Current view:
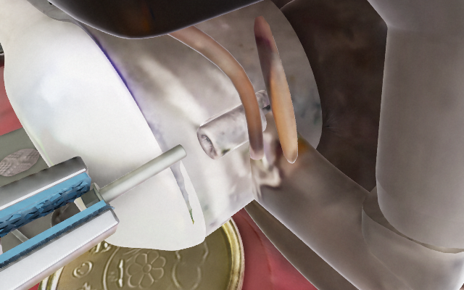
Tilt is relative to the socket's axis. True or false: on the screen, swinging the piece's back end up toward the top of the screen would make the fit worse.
False

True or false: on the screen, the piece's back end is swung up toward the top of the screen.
False

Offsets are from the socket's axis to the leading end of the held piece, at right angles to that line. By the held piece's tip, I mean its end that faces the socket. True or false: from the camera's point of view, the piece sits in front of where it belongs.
False

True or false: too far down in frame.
False

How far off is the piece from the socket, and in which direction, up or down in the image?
2.4 mm up

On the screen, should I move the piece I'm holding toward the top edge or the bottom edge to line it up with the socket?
bottom

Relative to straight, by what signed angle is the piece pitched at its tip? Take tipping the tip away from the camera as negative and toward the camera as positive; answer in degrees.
+6°

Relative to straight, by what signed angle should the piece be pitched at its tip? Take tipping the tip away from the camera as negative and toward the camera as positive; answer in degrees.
-6°
